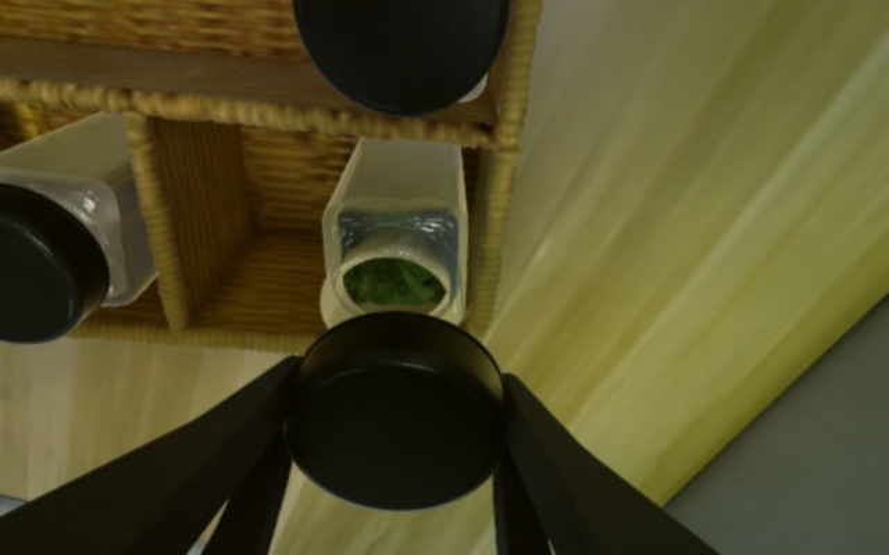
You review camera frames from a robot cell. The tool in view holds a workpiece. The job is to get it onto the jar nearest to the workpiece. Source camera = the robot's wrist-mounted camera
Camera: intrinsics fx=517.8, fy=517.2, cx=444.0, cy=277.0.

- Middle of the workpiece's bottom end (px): (400, 395)
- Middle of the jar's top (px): (390, 311)
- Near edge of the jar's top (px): (398, 249)
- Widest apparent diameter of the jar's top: 142 px
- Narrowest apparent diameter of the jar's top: 116 px
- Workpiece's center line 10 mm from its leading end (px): (396, 431)
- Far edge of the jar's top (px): (383, 365)
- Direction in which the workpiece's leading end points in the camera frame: [0.01, -0.51, 0.86]
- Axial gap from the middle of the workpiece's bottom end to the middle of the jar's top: 33 mm
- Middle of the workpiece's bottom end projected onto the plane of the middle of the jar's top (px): (410, 308)

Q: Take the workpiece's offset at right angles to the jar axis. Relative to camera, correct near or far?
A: Far

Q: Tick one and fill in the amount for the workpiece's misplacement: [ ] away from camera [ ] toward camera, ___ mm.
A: Toward camera, 2 mm

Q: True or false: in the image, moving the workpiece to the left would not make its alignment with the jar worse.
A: True

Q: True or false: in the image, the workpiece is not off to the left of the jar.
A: True

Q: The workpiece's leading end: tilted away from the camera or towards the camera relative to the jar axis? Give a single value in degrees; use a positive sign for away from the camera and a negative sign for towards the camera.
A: 0
